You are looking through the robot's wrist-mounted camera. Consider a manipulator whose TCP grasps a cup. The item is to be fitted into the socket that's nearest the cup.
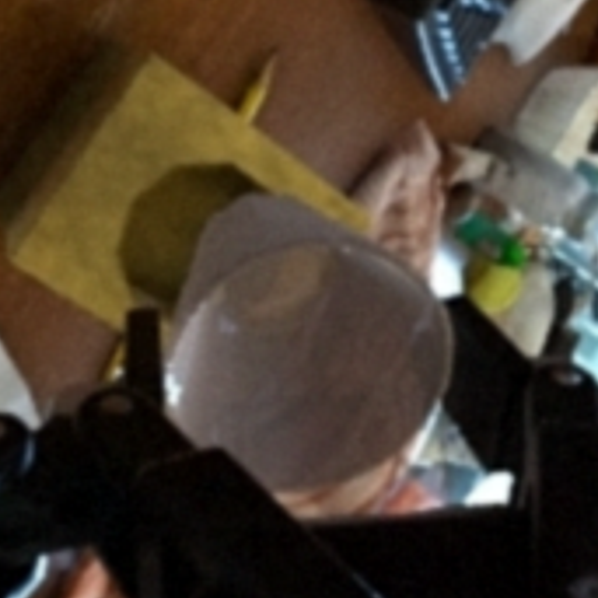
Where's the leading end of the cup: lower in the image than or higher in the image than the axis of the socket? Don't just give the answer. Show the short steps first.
Leading end at (263, 256), socket at (204, 247)
Gap along the axis ≈ 16.1 mm
Pushed straight in, it lands at (245, 241)
Its miss has a component of 5.2 px toward the top of the picture
Scale that way ≈ 3.58 px/mm
Offset = 5.2 / 3.58 = 1.5 mm
Final answer: higher

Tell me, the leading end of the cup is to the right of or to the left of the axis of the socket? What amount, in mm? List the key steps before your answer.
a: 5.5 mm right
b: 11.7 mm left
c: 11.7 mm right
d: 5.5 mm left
Leading end at (263, 256), socket at (204, 247)
Gap along the axis ≈ 16.1 mm
Pushed straight in, it lands at (245, 241)
Its miss has a component of 41.5 px to the right
Scale that way ≈ 3.56 px/mm
Offset = 41.5 / 3.56 = 11.7 mm
Final answer: c

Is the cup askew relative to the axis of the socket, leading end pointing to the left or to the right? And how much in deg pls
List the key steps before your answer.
Leading end at (263, 256)
50 mm back along its center line: (304, 360)
If it were straight, that would be at (339, 320)
The difference has a component of 30.8 px to the left
At about 4.66 px/mm, that's 30.8 / 4.66 = 6.6 mm
Its tail end leans asin(6.6 / 50) = 8° that way, so its leading end points to the right
Final answer: 8° right

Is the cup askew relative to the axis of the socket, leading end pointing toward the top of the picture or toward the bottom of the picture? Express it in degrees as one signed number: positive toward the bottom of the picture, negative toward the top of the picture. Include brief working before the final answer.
Leading end at (263, 256)
50 mm back along its center line: (304, 360)
If it were straight, that would be at (339, 320)
The difference has a component of 38.9 px toward the bottom of the picture
At about 4.72 px/mm, that's 38.9 / 4.72 = 8.2 mm
Its tail end leans asin(8.2 / 50) = 9° that way, so its leading end points toward the top of the picture
Final answer: -9
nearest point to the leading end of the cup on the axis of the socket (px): (219, 263)
